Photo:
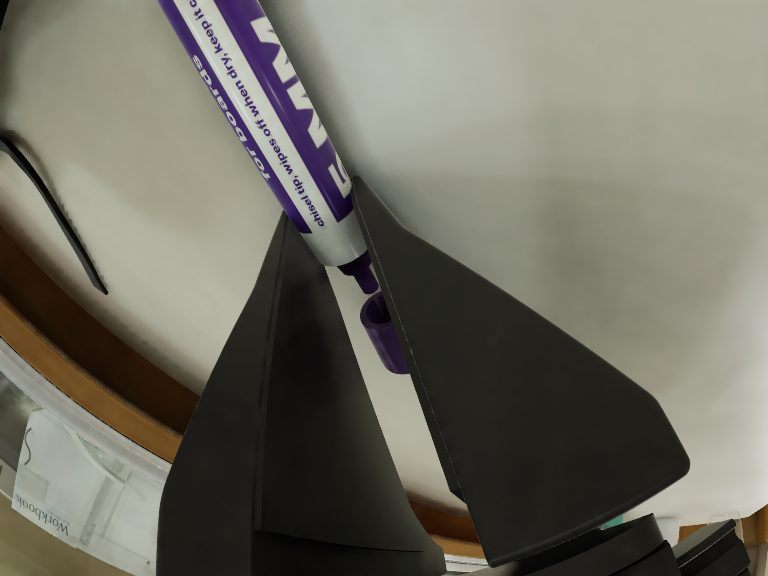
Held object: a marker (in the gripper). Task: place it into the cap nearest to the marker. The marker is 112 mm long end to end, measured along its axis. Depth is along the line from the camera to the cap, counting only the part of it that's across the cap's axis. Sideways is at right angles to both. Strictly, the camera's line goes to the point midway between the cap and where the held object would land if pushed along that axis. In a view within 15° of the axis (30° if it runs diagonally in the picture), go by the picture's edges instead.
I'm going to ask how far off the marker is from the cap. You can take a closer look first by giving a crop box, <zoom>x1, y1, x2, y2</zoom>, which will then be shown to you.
<zoom>300, 220, 440, 360</zoom>
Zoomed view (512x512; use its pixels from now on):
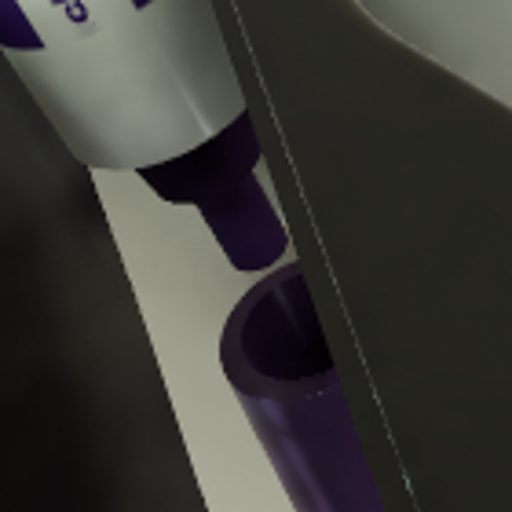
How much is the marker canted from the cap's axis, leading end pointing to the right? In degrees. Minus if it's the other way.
1
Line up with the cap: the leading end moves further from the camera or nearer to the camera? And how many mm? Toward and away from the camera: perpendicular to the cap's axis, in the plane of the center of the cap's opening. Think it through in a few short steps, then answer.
Leading end at (268, 263), cap at (306, 323)
Gap along the axis ≈ 4.6 mm
Pushed straight in, it lands at (288, 300)
Its miss has a component of 27.9 px further from the camera
Scale that way ≈ 8.61 px/mm
Offset = 27.9 / 8.61 = 3.2 mm
Final answer: nearer, 3.2 mm
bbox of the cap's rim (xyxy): [240, 269, 373, 380]
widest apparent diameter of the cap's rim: 141 px
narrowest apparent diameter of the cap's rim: 98 px
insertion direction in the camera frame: [0.35, 0.67, 0.66]
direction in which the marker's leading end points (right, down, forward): [0.35, 0.64, 0.68]
